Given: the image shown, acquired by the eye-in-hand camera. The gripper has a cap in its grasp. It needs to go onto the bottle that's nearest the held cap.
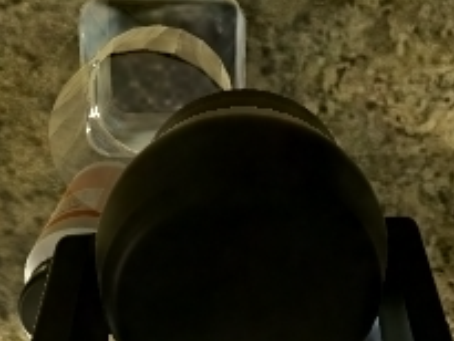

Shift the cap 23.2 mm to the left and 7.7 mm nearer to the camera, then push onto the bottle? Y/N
No. Swing the cap's rear end 4.4° to the right, pivoting on its leading end. Then make that move, and push it straight on.
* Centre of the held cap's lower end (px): (244, 186)
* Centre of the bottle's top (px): (145, 143)
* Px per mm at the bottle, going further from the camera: 4.0
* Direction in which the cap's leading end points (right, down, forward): [-0.05, -0.32, 0.95]
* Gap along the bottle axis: 5.7 mm
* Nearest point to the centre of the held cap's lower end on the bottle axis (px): (143, 152)
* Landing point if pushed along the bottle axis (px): (242, 176)
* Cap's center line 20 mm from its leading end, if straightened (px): (251, 230)
